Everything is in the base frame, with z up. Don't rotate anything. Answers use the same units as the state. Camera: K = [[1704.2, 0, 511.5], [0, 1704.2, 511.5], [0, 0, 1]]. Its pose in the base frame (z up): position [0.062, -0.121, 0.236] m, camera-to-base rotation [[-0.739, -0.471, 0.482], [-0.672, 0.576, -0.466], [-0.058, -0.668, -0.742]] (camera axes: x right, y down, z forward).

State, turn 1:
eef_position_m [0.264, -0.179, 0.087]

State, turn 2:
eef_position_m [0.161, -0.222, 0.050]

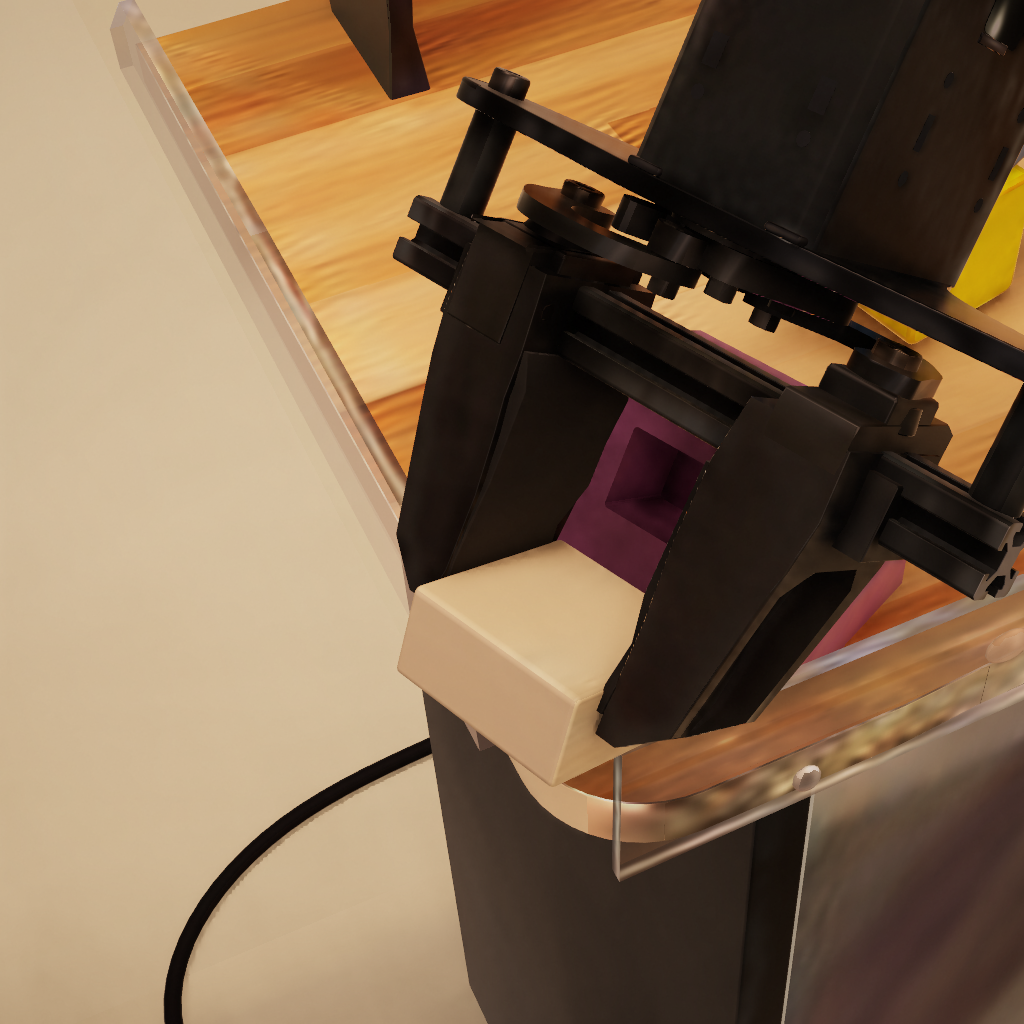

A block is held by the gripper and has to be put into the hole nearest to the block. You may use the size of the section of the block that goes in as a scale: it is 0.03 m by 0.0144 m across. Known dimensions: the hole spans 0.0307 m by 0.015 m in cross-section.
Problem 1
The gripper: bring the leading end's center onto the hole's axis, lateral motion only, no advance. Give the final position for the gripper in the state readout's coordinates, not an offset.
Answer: [0.175, -0.227, 0.057]
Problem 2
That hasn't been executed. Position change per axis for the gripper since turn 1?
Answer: [-0.103, -0.043, -0.037]
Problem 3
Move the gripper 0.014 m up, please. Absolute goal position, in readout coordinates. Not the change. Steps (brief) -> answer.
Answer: Now at [0.161, -0.222, 0.050]
Move by [0.000, 0.000, 0.014]
x: 0.161 + 0.000 = 0.161
y: -0.222 + 0.000 = -0.222
z: 0.050 + 0.014 = 0.064
=> [0.161, -0.222, 0.064]
